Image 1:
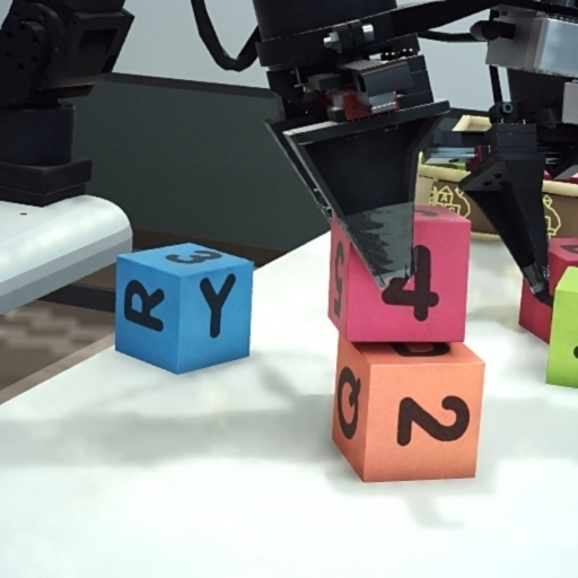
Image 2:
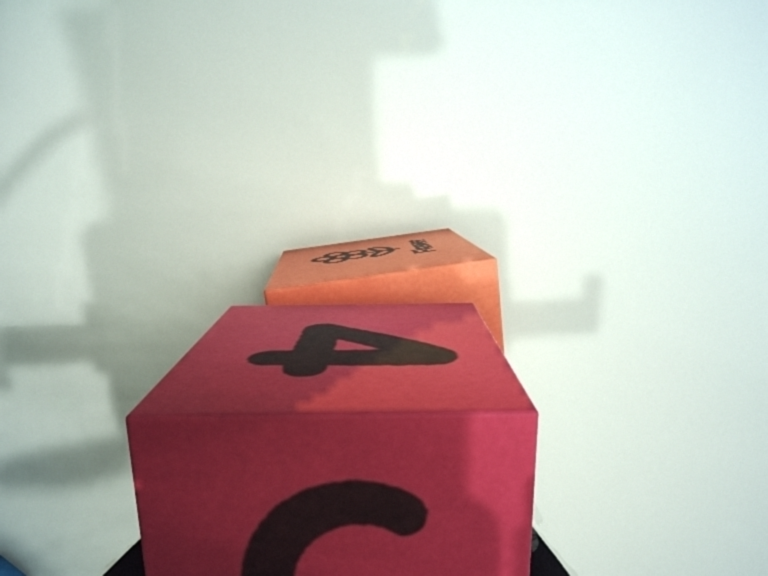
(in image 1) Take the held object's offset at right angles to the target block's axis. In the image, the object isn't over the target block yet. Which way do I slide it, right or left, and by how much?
Right, 7.4 mm
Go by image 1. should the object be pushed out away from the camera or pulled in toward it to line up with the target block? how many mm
pulled in toward the camera, 7.9 mm
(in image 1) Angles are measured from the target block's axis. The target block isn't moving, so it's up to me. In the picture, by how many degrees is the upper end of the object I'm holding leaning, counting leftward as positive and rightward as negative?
1.5°
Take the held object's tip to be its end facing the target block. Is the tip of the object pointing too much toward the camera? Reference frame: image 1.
Yes
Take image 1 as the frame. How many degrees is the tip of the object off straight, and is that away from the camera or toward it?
4.8°, toward the camera
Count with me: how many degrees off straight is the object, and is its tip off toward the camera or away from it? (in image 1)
4.8 degrees, toward the camera.
